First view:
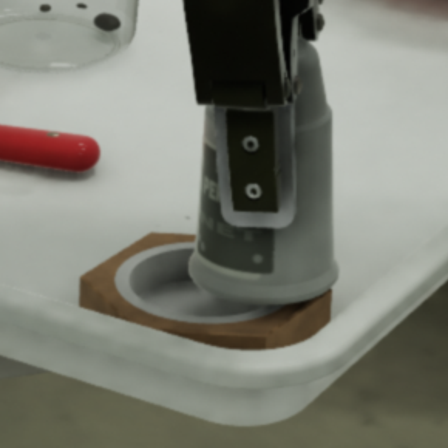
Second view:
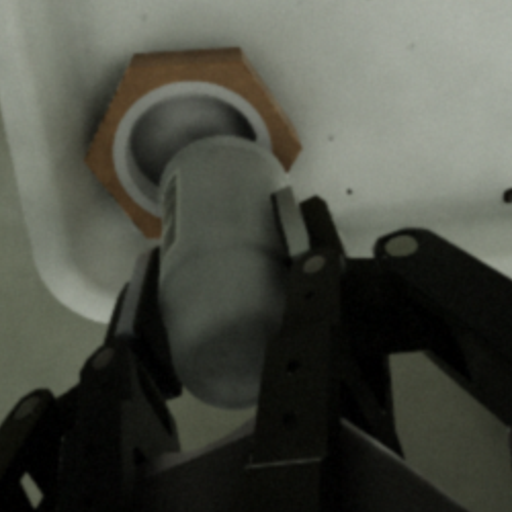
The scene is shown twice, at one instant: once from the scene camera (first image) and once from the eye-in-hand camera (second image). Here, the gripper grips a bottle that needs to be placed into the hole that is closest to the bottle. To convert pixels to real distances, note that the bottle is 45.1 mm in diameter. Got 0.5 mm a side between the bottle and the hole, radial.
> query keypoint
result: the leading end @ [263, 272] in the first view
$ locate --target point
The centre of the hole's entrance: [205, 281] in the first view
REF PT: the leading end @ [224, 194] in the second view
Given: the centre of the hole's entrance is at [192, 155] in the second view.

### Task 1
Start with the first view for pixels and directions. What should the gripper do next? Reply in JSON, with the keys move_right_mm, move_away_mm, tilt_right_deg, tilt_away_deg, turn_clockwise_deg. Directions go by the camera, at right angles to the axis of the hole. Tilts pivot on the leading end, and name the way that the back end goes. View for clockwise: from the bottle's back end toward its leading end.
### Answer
{"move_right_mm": -17.2, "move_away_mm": -1.4, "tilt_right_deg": 1, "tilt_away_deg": -1, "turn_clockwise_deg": 0}

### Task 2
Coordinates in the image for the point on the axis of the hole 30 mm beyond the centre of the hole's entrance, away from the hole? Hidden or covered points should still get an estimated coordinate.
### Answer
[209, 190]

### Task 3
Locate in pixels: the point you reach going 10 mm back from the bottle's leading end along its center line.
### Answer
[264, 242]

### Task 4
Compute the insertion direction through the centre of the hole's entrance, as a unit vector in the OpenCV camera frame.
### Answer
[-0.04, 0.90, 0.43]

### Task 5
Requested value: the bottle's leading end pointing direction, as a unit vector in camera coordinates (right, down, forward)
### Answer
[-0.03, 0.91, 0.41]

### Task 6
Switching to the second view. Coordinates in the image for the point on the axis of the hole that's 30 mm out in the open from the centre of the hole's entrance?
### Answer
[189, 204]

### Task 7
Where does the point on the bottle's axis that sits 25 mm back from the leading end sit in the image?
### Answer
[226, 238]

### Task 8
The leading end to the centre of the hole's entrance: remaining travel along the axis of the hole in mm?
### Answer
3 mm

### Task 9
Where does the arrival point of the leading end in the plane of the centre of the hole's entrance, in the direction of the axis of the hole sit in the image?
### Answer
[223, 189]

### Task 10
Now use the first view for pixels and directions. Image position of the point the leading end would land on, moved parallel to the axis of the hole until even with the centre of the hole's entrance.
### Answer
[263, 281]

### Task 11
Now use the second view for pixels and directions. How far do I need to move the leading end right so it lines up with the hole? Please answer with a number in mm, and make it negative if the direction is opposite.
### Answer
-11

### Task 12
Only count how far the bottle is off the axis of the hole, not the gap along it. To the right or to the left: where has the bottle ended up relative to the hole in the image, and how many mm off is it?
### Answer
To the right, 11 mm

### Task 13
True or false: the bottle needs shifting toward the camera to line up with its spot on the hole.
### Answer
True

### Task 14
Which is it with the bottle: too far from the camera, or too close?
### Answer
Too far from the camera, 13 mm.
